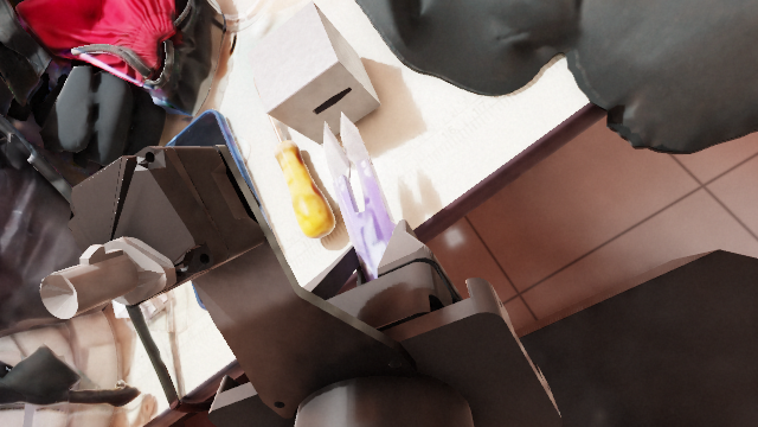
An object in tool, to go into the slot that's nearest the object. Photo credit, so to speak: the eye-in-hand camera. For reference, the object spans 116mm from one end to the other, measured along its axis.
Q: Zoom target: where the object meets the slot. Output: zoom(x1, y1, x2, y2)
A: zoom(210, 0, 520, 310)
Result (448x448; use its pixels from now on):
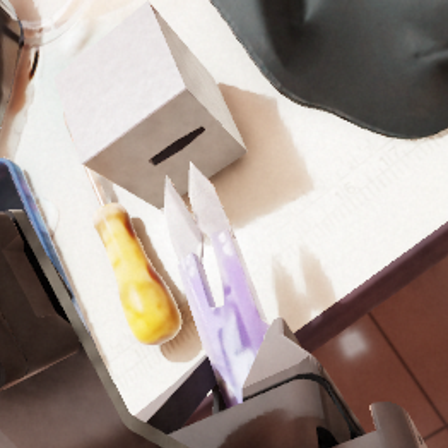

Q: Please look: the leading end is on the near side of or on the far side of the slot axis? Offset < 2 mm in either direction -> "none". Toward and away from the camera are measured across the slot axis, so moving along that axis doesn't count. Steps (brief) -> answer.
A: Leading end at (178, 168), slot at (177, 146)
Gap along the axis ≈ 22.6 mm
Pushed straight in, it lands at (162, 127)
Its miss has a component of 23.4 px to the near side
Scale that way ≈ 1.5 px/mm
Offset = 23.4 / 1.5 = 15.6 mm
=> near side

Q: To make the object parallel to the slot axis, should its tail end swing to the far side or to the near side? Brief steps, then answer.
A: Leading end at (178, 168)
50 mm back along its center line: (215, 274)
If it were straight, that would be at (218, 270)
The difference has a component of 2.8 px to the far side
At about 1.06 px/mm, that's 2.8 / 1.06 = 2.6 mm
Its tail end leans asin(2.6 / 50) = 3° that way, so its leading end points to the near side
=> near side
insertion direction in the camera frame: [-0.35, -0.87, 0.33]
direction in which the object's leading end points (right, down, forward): [-0.32, -0.90, 0.28]
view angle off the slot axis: 52 deg
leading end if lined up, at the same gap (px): (193, 185)
